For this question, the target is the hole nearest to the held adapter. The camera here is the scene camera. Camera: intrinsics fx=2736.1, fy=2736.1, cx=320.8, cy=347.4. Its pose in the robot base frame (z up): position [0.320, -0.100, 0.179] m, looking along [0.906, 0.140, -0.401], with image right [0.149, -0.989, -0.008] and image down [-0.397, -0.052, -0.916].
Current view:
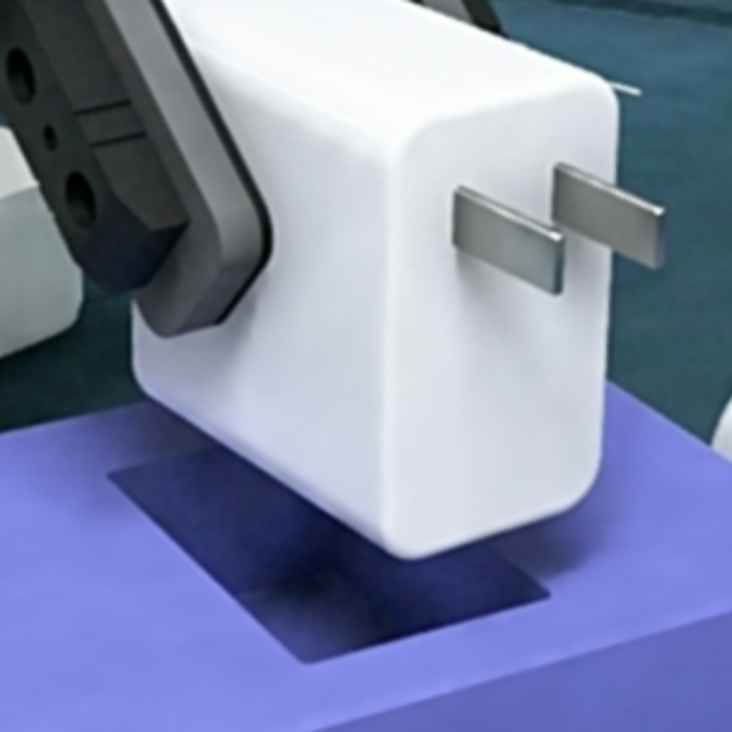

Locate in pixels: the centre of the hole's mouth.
(318, 532)
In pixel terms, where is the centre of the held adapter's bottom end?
(358, 452)
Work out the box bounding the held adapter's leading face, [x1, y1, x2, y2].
[143, 352, 590, 570]
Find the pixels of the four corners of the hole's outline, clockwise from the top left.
(102, 473), (331, 419), (555, 597), (303, 666)
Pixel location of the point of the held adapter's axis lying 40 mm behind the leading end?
(363, 116)
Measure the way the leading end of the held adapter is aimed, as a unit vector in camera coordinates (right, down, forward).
[-0.01, 0.92, 0.40]
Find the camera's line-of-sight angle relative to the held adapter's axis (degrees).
64 deg
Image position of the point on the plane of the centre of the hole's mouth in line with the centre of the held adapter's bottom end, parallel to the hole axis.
(358, 538)
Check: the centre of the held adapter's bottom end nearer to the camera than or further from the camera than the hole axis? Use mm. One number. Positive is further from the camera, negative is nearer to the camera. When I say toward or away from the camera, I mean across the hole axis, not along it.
-1.6
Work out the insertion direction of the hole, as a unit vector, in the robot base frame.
[0.00, 0.00, -1.00]
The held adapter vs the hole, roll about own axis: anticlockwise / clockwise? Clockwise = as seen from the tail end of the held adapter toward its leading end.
Anticlockwise
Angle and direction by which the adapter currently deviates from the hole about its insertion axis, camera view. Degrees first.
7° counterclockwise
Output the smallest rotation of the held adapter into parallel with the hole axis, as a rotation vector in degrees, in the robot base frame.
[-1, 0, 0]
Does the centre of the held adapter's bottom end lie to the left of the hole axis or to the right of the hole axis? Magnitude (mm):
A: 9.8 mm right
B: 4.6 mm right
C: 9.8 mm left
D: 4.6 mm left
B
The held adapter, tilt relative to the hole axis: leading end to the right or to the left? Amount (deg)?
Left, 1 deg
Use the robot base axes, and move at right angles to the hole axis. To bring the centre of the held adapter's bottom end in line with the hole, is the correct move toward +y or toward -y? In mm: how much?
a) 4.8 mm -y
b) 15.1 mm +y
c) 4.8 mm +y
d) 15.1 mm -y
c
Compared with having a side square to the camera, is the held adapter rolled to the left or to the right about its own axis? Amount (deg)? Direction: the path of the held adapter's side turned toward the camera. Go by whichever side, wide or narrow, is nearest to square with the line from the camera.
Right, 36 deg
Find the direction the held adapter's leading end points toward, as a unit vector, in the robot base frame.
[-0.01, 0.02, -1.00]
